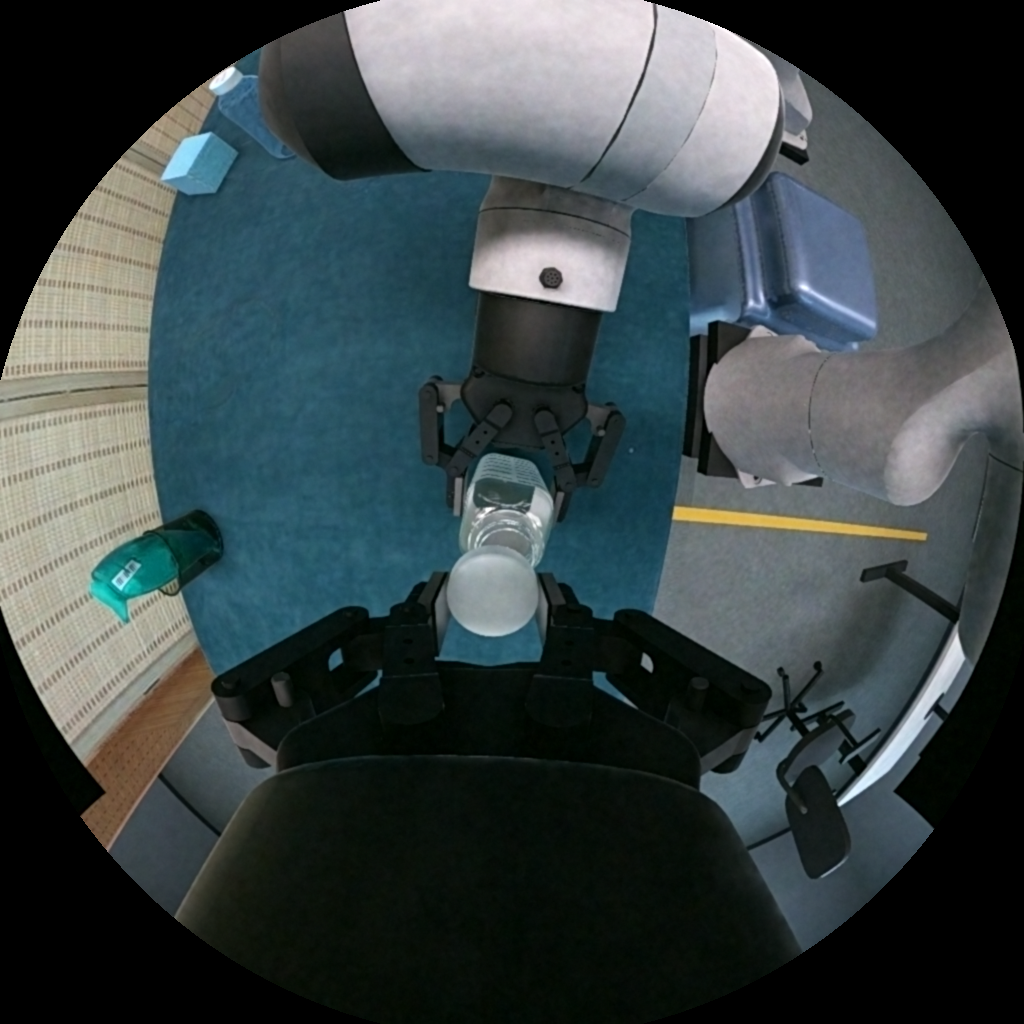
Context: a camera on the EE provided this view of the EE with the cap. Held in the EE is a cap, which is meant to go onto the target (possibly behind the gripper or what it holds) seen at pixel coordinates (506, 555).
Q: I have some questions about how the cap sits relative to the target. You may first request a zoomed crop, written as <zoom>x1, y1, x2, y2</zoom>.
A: <zoom>390, 470, 590, 670</zoom>
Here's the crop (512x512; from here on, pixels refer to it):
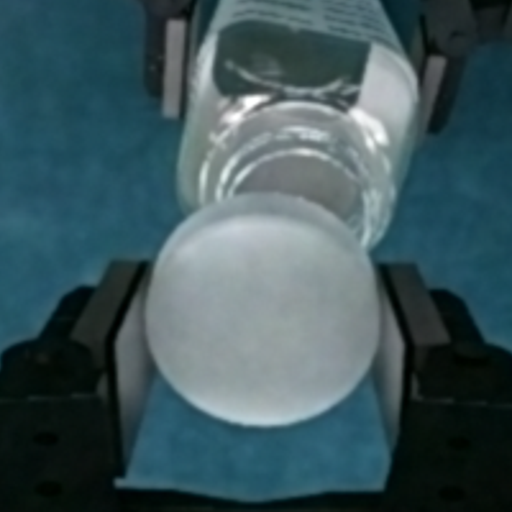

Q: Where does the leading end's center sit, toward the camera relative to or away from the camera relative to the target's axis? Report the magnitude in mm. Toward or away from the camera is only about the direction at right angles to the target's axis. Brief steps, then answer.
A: Leading end at (263, 298), target at (297, 220)
Gap along the axis ≈ 40.4 mm
Pushed straight on, it lands at (267, 206)
Its miss has a component of 13.6 px toward the camera
Scale that way ≈ 4.29 px/mm
Offset = 13.6 / 4.29 = 3.2 mm
Answer: Toward, 3.2 mm

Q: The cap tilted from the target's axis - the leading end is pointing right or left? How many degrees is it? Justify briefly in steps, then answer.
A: Leading end at (263, 298)
10 mm back along its center line: (262, 323)
If it were straight, that would be at (262, 328)
The difference has a component of 0.0 px right
At about 6.14 px/mm, that's 0.0 / 6.14 = 0.0 mm
Its back end leans asin(0.0 / 10) = 0° that way
Answer: 0 degrees

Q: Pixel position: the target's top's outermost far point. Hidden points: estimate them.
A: (296, 287)

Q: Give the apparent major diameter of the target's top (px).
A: 152 px

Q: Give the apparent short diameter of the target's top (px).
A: 136 px

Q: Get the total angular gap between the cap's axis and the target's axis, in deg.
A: 5 degrees
